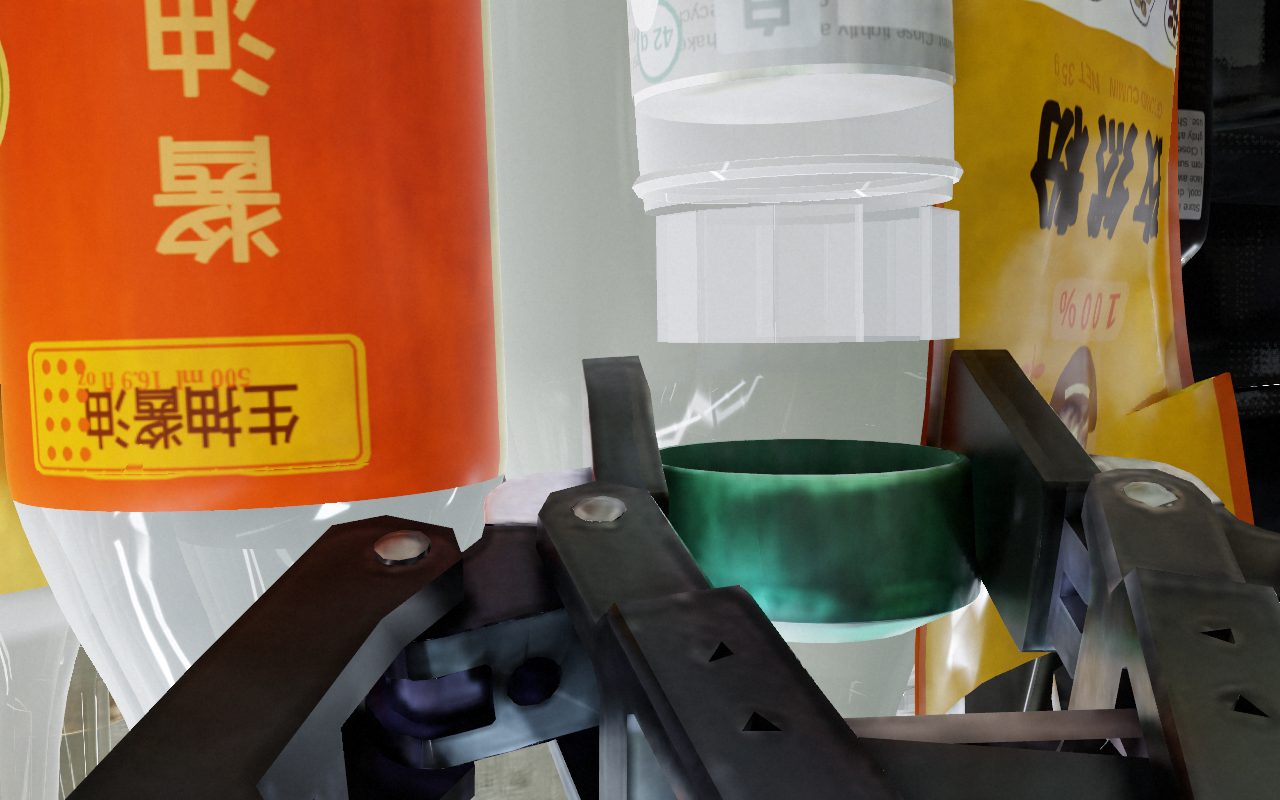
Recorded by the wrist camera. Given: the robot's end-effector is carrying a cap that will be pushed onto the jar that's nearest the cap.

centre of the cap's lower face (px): (801, 454)
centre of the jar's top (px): (803, 340)
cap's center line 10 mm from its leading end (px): (801, 536)
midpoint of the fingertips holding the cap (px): (789, 415)
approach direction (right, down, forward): [-0.02, -1.00, -0.06]
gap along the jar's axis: 14 mm
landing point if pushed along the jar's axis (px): (799, 340)
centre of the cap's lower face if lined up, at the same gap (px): (805, 456)
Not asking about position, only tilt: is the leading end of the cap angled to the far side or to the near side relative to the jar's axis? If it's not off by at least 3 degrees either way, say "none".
none
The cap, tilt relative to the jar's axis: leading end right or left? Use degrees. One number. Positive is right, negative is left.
1
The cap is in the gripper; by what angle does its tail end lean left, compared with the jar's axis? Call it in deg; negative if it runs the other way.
1
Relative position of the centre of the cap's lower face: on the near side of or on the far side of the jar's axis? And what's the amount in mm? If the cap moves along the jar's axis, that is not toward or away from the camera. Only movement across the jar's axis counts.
Unclear from this view: probably between 6 mm to the near side and 16 mm to the far side. I'd look again from closer, or from another side.
